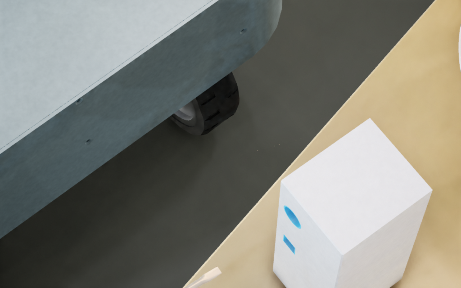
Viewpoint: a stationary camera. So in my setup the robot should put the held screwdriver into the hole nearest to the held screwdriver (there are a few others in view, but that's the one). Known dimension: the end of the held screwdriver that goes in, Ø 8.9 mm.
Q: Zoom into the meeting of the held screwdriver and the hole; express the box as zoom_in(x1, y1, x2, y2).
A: zoom_in(160, 138, 310, 288)
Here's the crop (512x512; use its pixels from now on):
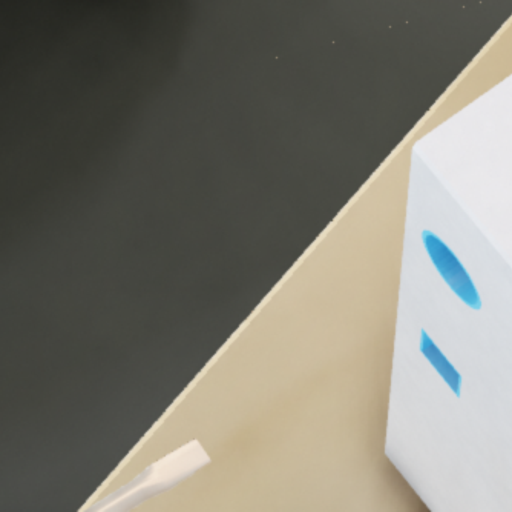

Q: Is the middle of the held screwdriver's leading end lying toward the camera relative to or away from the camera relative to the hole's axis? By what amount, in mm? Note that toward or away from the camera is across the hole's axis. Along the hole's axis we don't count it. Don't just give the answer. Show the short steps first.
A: Leading end at [203, 450], hole at [451, 269]
Gap along the axis ≈ 34.1 mm
Pushed straight in, it lands at [437, 282]
Its miss has a component of 18.2 px away from the camera
Scale that way ≈ 2.14 px/mm
Offset = 18.2 / 2.14 = 8.5 mm
Final answer: Away, 8.5 mm

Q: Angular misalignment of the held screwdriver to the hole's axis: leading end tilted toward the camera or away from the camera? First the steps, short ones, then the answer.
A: If it were straight, the held screwdriver would be seen about 79° from end-on
It's seen about 73° from end-on
Its rear end leans 79 - 73 = 6° toward the camera, so its leading end points away from the camera
Final answer: Away

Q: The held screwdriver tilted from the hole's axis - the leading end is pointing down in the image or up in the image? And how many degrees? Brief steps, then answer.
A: Leading end at [203, 450]
10 mm back along its center line: [132, 495]
If it were straight, that would be at [132, 500]
The difference has a component of 4.6 px up in the image
At about 8.8 px/mm, that's 4.6 / 8.8 = 0.5 mm
Its rear end leans asin(0.5 / 10) = 3° that way, so its leading end points down in the image
Final answer: Down, 3°
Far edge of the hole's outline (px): [442, 276]
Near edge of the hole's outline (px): [460, 263]
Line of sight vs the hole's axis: 76°
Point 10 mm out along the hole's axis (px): [382, 319]
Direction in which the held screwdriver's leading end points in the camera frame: [0.80, -0.48, 0.35]
